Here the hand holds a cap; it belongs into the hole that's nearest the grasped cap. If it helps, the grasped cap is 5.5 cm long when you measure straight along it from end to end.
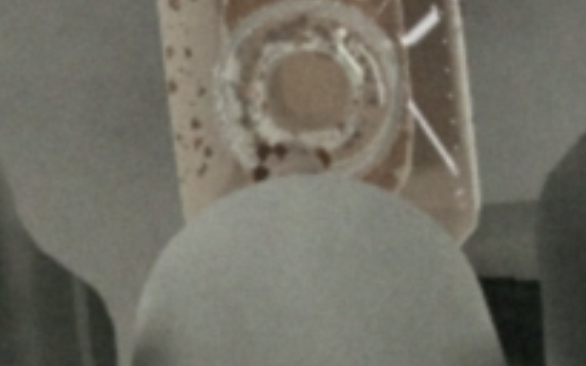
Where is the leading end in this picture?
(289, 171)

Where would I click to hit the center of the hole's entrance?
(303, 100)

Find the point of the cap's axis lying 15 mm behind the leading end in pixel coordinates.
(300, 268)

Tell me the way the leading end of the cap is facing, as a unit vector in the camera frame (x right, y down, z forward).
[0.04, -0.19, 0.98]

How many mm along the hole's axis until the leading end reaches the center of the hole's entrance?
Hard to tell from nearly end-on: probably 8 to 22 mm. A side view would settle it.

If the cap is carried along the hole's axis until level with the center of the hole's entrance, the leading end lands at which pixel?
(311, 129)

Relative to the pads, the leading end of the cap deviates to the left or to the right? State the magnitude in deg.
1° left

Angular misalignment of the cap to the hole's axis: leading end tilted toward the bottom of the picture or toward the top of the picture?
up

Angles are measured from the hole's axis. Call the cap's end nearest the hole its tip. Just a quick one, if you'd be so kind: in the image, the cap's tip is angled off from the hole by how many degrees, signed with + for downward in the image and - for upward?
-9°

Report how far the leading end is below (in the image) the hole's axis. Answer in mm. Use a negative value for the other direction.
+1.7

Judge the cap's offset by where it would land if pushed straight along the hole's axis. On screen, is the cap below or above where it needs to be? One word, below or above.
below

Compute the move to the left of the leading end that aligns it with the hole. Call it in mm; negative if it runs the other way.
+0.5

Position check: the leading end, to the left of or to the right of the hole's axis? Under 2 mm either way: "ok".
ok

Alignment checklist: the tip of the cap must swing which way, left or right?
right

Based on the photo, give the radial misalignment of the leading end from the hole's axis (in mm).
1.8
